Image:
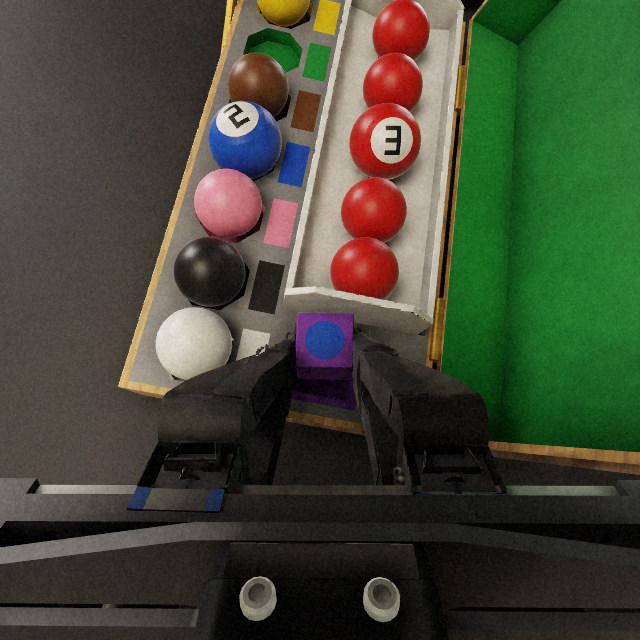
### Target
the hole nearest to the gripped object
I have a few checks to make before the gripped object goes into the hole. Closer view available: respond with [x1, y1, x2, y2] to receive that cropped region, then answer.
[250, 290, 400, 440]
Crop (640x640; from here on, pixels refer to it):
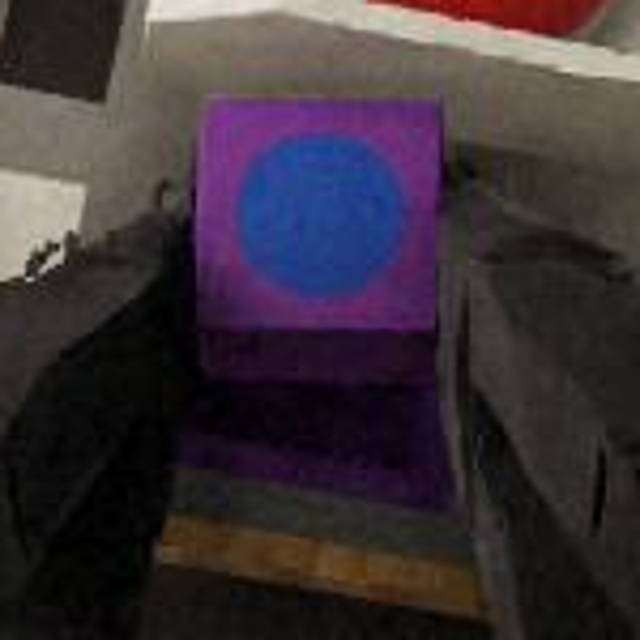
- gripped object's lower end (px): x=321, y=273
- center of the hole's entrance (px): x=317, y=330
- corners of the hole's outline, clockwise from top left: x=220, y=187, x=458, y=238, x=418, y=476, x=170, y=425
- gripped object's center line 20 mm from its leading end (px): x=319, y=218
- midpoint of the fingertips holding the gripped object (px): x=320, y=207
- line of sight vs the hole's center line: 12°
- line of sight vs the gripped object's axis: 14°
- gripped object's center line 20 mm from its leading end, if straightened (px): x=349, y=232
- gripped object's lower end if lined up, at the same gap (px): x=323, y=322
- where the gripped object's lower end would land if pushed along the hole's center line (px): x=315, y=282
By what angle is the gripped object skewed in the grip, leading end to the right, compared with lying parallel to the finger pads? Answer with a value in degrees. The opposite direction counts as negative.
0
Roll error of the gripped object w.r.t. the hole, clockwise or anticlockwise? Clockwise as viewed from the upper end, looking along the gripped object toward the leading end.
anticlockwise
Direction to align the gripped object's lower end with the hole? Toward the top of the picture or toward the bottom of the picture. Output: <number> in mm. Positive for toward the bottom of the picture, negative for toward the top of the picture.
4.9
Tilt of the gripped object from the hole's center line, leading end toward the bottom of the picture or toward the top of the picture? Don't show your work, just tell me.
down
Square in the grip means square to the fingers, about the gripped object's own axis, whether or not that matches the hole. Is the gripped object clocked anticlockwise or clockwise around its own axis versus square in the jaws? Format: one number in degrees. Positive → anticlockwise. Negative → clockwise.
-2
